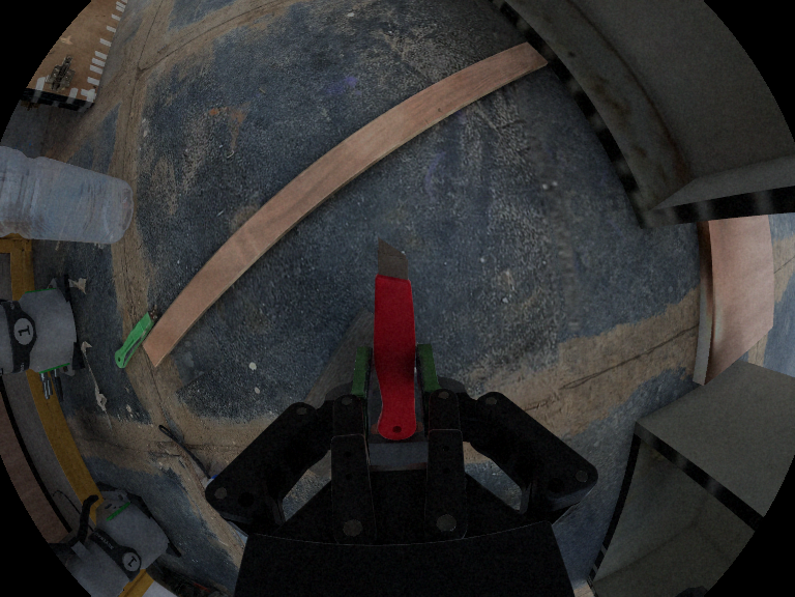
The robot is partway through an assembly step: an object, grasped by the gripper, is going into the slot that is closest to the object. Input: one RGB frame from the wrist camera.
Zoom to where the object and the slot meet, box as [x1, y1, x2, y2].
[320, 270, 540, 490]
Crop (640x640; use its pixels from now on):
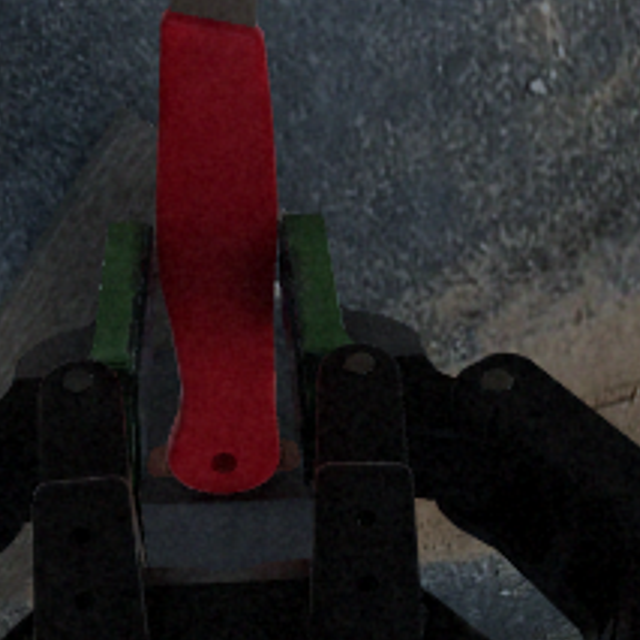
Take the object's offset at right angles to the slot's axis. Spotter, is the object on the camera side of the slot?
Yes
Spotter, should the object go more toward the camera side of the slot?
No
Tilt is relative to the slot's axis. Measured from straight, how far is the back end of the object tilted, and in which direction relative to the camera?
23.2°, toward the camera
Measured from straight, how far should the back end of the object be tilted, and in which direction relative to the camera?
23.2°, away from the camera
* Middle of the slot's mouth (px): (223, 457)
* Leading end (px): (224, 483)
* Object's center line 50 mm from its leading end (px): (218, 341)
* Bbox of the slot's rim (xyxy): [160, 441, 287, 473]
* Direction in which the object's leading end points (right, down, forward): [0.02, 0.88, 0.47]
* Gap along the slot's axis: 0.9 mm
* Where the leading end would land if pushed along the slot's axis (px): (224, 487)
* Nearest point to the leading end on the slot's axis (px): (223, 454)
